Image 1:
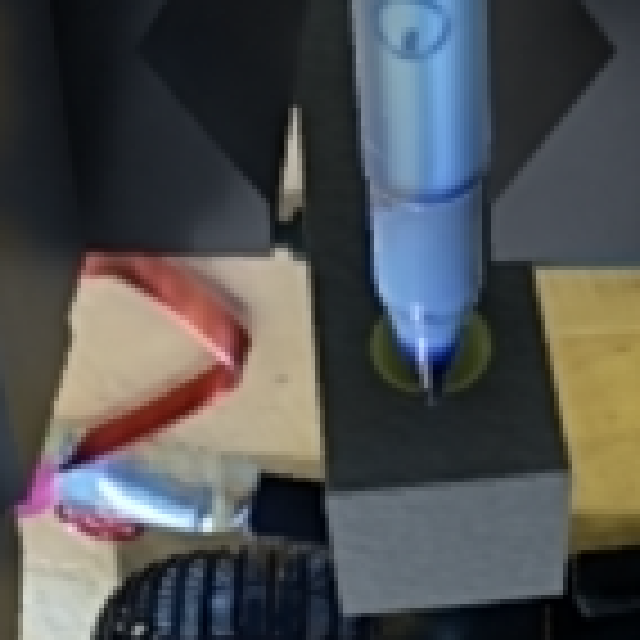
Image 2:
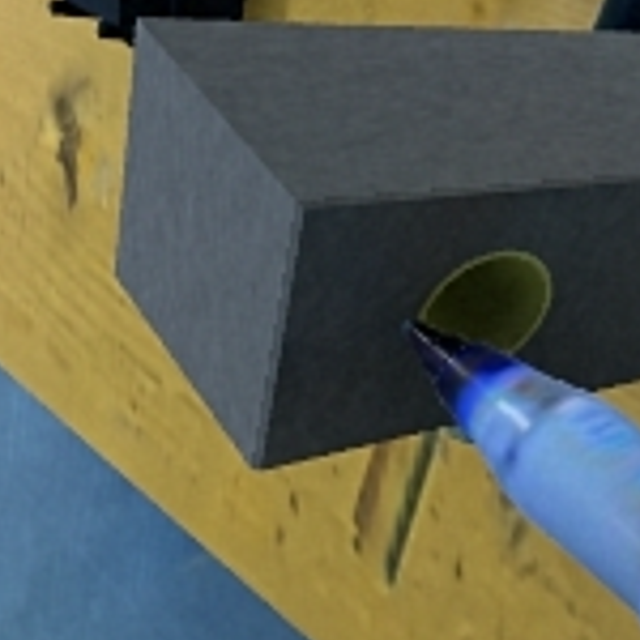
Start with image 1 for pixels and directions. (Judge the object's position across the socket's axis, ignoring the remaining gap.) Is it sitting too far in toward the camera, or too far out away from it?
Too far in toward the camera
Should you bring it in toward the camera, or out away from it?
Out away from it
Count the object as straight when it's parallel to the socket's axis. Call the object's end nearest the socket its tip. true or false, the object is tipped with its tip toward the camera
true
